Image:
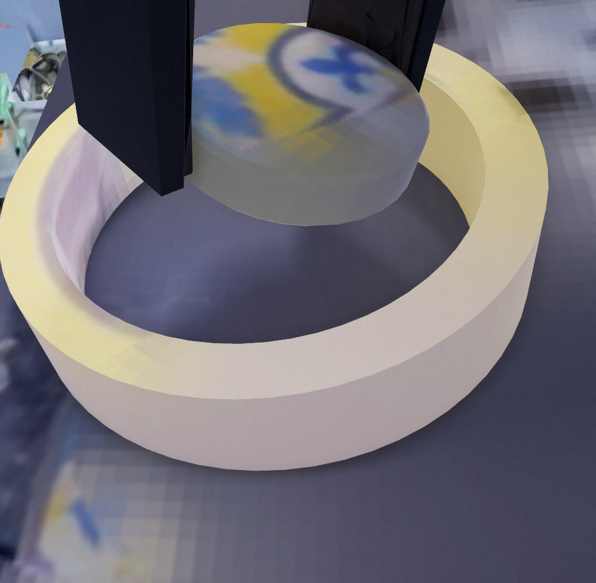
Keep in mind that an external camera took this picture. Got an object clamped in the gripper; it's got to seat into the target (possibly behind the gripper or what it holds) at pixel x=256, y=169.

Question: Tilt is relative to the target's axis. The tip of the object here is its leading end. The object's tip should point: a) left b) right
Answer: b
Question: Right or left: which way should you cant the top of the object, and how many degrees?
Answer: Left, 17 degrees
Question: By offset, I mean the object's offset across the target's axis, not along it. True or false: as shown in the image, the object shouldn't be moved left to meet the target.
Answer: False
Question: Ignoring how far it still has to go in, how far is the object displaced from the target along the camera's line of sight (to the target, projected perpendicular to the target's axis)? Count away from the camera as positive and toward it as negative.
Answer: -5.6 mm
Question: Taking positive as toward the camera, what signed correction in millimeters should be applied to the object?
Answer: -5.6 mm
